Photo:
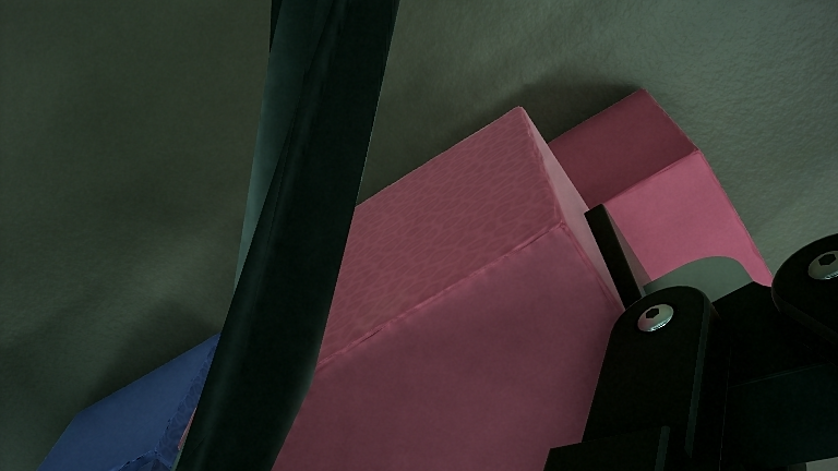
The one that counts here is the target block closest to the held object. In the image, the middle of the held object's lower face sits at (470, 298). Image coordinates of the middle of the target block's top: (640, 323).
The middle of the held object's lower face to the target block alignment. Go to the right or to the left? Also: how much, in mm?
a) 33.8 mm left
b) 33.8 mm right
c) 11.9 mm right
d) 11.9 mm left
b
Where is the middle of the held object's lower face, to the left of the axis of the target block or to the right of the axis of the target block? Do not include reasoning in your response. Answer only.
left
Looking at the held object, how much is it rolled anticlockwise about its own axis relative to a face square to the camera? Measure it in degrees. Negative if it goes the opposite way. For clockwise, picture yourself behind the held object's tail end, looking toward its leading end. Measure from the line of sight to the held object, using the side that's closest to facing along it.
33
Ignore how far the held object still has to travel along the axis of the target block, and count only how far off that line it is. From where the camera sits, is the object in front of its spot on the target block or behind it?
in front
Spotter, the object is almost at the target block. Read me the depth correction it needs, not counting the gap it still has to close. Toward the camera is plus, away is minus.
-23.5 mm
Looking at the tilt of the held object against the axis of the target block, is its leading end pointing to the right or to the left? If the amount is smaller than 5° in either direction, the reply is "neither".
neither
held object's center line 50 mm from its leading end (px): (469, 458)
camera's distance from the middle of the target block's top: 19.2 cm
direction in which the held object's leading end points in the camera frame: [0.06, -0.40, 0.92]
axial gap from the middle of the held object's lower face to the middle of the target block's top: 16.2 mm
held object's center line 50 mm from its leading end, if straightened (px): (473, 459)
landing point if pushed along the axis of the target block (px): (469, 263)
